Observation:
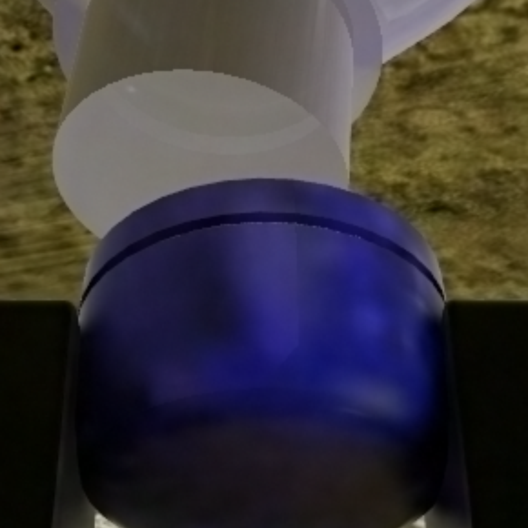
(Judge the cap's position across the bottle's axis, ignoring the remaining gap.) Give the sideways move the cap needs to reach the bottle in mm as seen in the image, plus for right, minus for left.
-6.6 mm
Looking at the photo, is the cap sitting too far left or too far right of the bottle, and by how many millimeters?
Too far right, 6.6 mm
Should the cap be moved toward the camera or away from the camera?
toward the camera
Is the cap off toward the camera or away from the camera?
away from the camera
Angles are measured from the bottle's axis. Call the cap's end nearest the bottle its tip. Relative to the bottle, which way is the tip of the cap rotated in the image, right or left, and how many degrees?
Left, 5 degrees
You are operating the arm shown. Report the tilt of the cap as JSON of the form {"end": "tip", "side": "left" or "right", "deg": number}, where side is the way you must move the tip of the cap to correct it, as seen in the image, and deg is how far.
{"end": "tip", "side": "right", "deg": 5}
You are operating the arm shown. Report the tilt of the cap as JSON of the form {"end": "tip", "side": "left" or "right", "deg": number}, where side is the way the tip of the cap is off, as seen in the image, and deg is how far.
{"end": "tip", "side": "left", "deg": 5}
